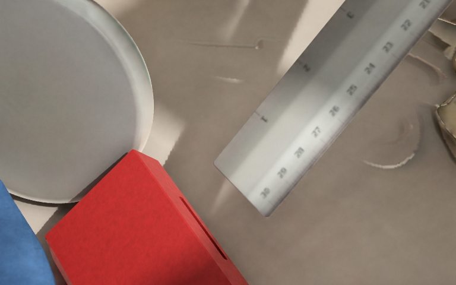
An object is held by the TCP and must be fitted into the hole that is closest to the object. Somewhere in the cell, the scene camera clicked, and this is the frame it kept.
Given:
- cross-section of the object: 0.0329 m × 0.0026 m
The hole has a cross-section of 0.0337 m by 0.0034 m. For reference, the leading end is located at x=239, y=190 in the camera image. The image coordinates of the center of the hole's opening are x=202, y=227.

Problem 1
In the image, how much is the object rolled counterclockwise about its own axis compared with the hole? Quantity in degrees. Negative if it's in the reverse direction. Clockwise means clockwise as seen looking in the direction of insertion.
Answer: 2
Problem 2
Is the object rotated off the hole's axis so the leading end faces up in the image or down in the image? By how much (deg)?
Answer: down, 7 degrees
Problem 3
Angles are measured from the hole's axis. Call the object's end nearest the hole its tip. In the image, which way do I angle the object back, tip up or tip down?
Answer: Tip up
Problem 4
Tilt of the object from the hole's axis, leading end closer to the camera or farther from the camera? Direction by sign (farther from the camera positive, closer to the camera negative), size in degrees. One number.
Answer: 1
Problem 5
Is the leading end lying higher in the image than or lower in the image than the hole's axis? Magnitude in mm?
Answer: higher, 0.6 mm
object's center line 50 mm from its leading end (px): x=322, y=90
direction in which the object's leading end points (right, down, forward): [-0.63, 0.77, 0.15]
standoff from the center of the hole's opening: 21.0 mm
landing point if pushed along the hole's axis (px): x=200, y=227
